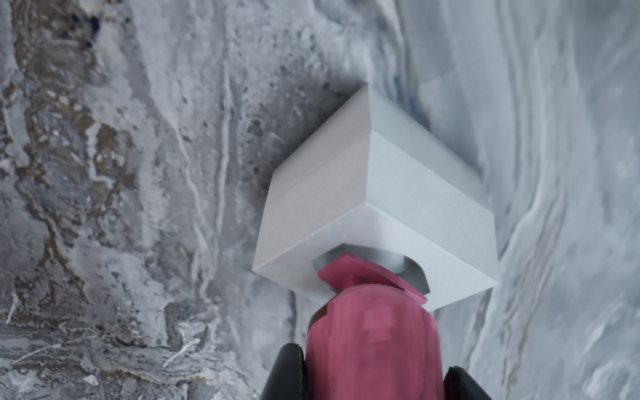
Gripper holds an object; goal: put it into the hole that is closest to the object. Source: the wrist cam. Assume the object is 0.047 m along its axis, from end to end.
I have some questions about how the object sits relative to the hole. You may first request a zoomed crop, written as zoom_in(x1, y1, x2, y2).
zoom_in(200, 120, 480, 400)
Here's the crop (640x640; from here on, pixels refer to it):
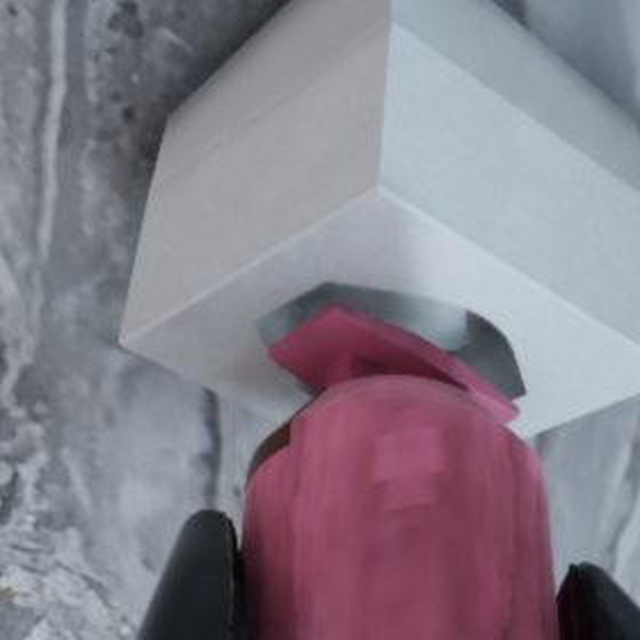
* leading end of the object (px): (395, 370)
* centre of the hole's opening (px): (392, 359)
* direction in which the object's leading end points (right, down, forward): [0.07, -0.71, 0.71]
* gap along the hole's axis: 1.6 mm
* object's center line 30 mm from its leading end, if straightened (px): (380, 617)
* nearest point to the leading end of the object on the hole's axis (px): (391, 370)
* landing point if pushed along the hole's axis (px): (396, 358)

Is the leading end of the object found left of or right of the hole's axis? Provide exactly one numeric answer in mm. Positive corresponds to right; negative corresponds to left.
0.5

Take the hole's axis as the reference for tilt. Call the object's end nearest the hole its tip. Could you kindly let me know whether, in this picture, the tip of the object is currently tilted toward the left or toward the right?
The tip is tilted toward the left.

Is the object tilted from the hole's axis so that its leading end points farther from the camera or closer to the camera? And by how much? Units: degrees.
farther, 7 degrees

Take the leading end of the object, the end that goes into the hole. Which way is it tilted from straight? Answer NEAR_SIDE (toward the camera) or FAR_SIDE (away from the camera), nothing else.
FAR_SIDE
